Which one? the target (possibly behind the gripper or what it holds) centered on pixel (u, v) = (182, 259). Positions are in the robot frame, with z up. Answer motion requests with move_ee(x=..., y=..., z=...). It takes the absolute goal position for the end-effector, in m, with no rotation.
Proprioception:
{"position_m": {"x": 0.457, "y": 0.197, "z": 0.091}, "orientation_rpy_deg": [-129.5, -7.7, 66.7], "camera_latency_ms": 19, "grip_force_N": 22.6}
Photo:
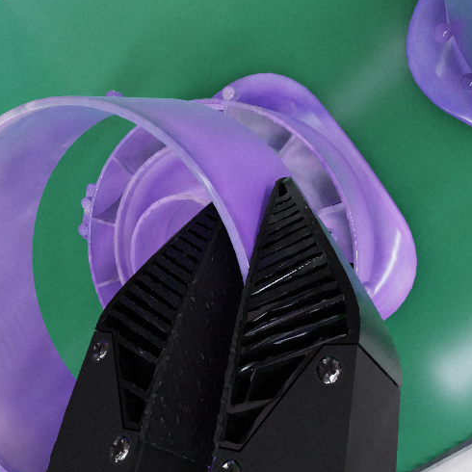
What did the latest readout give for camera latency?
19 ms
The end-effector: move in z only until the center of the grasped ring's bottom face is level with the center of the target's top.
move_ee(x=0.457, y=0.197, z=0.080)
